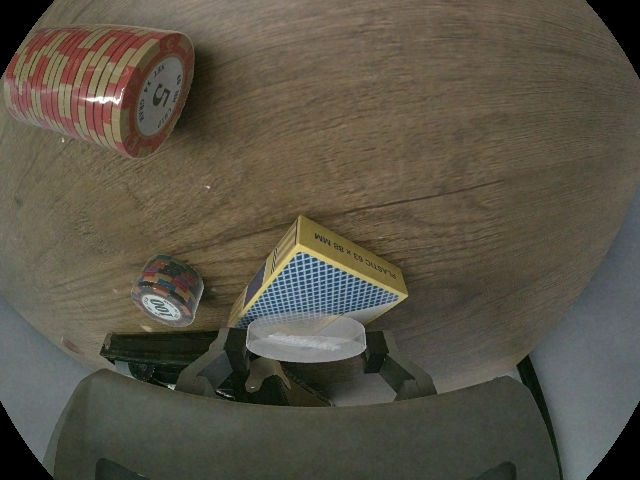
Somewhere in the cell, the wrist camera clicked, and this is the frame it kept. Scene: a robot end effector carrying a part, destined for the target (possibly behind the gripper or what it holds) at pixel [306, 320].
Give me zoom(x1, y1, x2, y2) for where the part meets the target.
zoom(150, 160, 470, 480)
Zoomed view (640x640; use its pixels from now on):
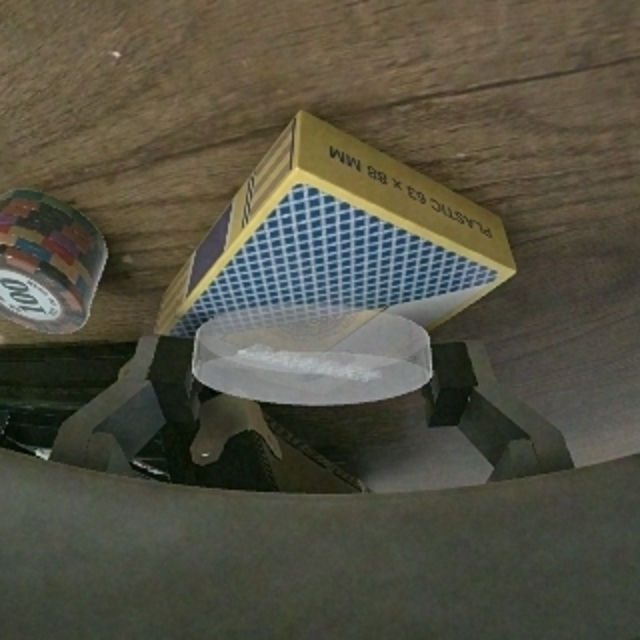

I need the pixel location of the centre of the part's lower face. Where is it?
(312, 346)

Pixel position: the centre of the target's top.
(313, 320)

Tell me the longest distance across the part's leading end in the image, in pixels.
233 px

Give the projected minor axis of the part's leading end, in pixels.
71 px

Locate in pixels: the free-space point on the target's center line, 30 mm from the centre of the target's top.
(312, 424)

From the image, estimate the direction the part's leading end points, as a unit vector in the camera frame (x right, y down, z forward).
[-0.01, -0.78, 0.63]

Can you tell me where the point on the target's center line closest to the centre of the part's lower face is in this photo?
(313, 347)

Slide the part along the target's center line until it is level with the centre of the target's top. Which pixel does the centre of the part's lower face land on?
(312, 319)

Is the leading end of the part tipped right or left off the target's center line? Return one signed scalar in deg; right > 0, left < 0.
-0.2

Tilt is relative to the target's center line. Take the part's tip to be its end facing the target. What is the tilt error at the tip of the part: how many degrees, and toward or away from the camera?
10.2° toward the camera

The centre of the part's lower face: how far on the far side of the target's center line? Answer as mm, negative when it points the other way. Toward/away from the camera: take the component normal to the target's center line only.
-0.8
